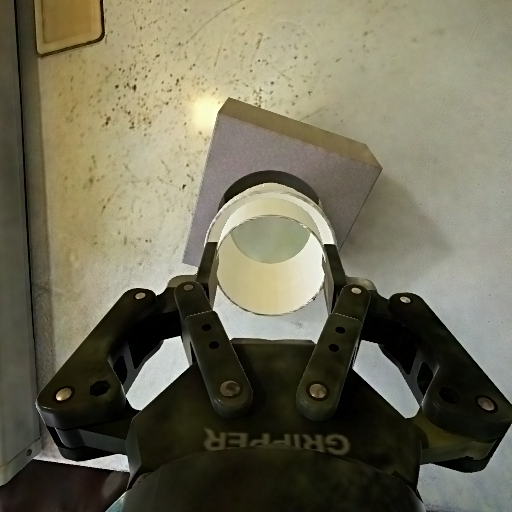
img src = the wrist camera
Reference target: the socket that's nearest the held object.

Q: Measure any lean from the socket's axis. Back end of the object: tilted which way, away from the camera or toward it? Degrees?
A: Toward the camera, 8°
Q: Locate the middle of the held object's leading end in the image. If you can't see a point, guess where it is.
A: [270, 225]
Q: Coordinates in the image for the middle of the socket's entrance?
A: [270, 222]
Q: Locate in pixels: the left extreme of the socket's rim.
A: [216, 219]
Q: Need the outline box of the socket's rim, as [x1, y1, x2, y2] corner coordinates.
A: [217, 170, 323, 266]
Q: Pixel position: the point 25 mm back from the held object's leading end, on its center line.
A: [270, 239]
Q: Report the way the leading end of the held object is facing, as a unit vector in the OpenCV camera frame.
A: [0.04, -0.42, 0.91]
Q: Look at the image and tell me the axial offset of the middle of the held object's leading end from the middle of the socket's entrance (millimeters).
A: 4.7
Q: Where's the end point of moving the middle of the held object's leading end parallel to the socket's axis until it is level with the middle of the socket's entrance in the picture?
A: [270, 222]
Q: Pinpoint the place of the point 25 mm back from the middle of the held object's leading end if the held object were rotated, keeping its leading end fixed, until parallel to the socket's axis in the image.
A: [269, 244]
